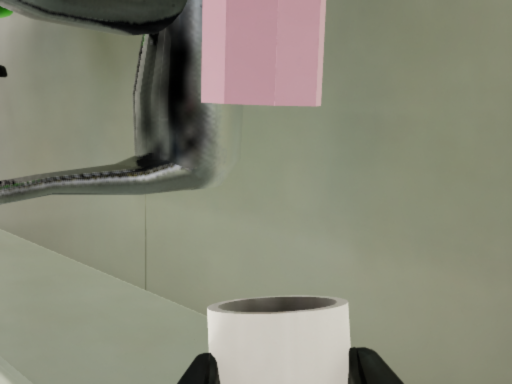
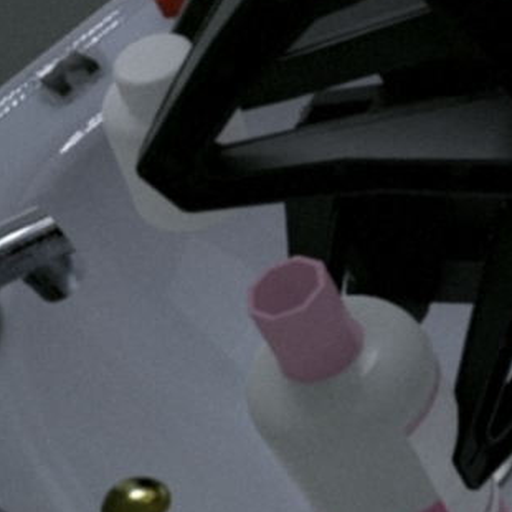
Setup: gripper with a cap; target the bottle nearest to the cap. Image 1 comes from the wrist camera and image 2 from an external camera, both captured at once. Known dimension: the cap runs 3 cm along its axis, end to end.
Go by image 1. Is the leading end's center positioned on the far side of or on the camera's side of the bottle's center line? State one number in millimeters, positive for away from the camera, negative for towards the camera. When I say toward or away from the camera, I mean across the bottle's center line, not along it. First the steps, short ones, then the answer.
Image 1: leading end at (277, 303), bottle at (262, 104)
Image 2: leading end at (195, 185), bottle at (285, 287)
Let g be the gap along the axis, d the offset away from image 1's camera, and s the offset to the right in image 1
s ≈ 3.4 mm
In image 1 it looks 33.0 mm out along the axis: 1.0 g - 0.01 d = 33.0
In image 2 it looks -5.1 mm across the axis (right is positive): -0.9 d - 0.44 s = -5.1
Solving: g = 33.0 mm, d = 4.0 mm
=> 4.0

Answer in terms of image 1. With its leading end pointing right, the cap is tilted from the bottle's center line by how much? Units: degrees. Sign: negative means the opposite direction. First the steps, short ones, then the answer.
Leading end at (277, 303)
10 mm back along its center line: (280, 364)
If it were straight, that would be at (275, 359)
The difference has a component of 4.7 px right
At about 5.92 px/mm, that's 4.7 / 5.92 = 0.8 mm
Its tail end leans asin(0.8 / 10) = 5° that way, so its leading end points left
=> -5

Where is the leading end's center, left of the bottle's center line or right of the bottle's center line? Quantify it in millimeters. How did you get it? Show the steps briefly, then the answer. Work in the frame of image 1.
Leading end at (277, 303), bottle at (262, 104)
Gap along the axis ≈ 33.1 mm
Pushed straight on, it lands at (284, 104)
Its miss has a component of 21.8 px right
Scale that way ≈ 6.42 px/mm
Offset = 21.8 / 6.42 = 3.4 mm
=> 3.4 mm right

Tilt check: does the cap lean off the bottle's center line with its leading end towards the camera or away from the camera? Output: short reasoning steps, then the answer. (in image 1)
Leading end at (277, 303)
10 mm back along its center line: (280, 364)
If it were straight, that would be at (275, 359)
The difference has a component of 5.8 px towards the camera
At about 2.63 px/mm, that's 5.8 / 2.63 = 2.2 mm
Its tail end leans asin(2.2 / 10) = 13° that way, so its leading end points away from the camera
=> Away

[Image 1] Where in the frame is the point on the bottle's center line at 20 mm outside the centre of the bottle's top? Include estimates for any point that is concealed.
(258, 232)

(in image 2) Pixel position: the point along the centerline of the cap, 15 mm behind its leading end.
(174, 124)

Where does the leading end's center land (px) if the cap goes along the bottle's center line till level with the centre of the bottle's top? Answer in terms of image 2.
(265, 303)

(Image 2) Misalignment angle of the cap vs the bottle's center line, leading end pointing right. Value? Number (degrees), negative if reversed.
-9

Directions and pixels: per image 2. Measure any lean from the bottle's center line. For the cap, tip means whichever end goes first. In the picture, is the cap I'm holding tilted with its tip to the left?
Yes
